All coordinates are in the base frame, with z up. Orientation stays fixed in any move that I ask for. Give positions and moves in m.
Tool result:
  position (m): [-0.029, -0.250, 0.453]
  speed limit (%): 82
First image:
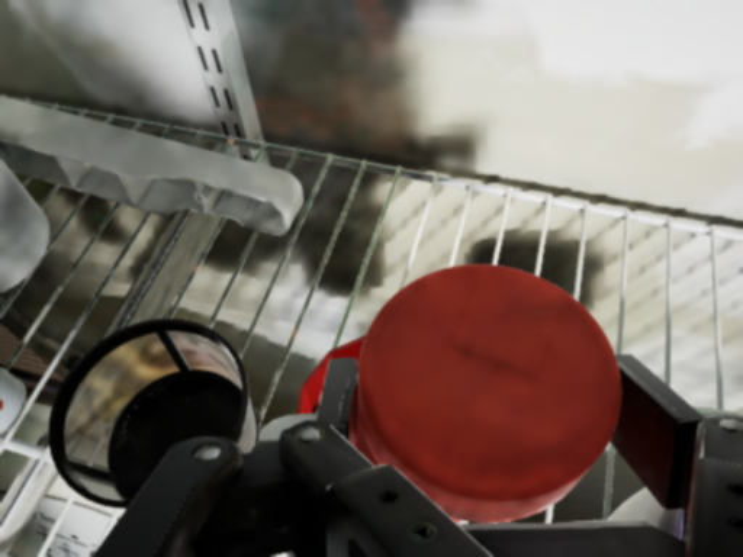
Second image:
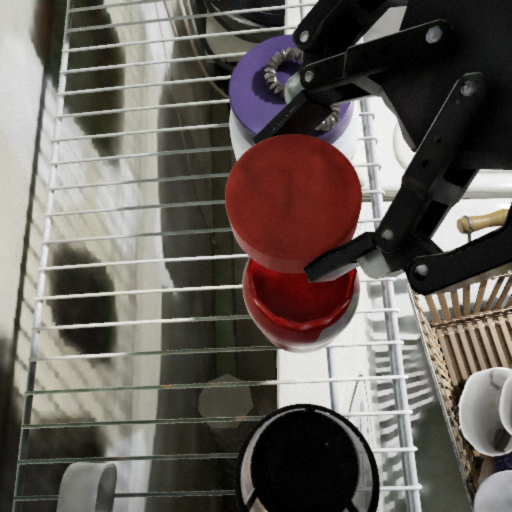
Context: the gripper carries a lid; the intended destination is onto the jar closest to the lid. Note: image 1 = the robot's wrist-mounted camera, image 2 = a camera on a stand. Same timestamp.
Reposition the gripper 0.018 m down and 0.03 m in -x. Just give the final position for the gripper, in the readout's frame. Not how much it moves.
[-0.059, -0.250, 0.435]
